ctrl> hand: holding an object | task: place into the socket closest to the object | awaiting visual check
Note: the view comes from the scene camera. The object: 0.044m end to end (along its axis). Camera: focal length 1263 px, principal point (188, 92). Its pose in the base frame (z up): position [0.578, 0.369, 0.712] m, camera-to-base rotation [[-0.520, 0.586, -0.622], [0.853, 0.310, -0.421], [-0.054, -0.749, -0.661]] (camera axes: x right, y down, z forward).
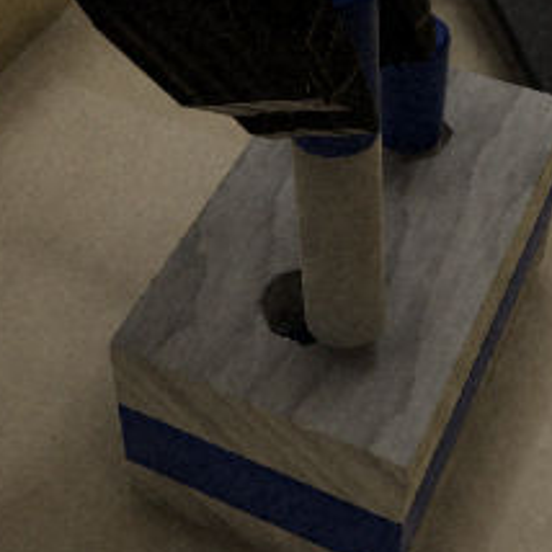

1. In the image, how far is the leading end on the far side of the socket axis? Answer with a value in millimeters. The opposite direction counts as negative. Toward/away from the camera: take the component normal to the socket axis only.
-4.2
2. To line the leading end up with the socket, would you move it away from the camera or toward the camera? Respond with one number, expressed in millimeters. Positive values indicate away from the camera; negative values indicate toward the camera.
4.2
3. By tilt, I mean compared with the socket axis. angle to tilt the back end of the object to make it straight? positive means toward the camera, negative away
+4°
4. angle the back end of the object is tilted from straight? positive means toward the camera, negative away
-4°
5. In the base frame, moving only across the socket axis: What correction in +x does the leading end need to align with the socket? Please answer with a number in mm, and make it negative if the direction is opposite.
-2.0
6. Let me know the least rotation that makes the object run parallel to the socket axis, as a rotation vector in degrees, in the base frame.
[-5, 2, 0]
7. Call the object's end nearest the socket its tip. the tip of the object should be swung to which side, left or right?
left
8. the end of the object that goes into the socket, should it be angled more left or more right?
left
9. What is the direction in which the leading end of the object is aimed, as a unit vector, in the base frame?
[0.04, 0.09, -0.99]
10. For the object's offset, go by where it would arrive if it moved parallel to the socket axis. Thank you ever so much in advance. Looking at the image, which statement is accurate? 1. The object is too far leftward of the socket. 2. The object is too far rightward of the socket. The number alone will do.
2
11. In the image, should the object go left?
Yes
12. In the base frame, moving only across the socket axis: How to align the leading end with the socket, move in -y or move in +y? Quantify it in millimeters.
-y, 5.7 mm
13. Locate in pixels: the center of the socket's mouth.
(307, 304)
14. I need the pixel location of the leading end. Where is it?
(345, 319)
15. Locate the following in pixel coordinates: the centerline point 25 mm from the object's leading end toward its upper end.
(335, 144)
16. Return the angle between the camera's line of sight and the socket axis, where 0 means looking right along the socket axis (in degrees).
39°
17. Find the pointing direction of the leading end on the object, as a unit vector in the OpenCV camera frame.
[0.11, 0.80, 0.59]
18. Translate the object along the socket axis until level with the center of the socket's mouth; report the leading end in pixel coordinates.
(344, 335)
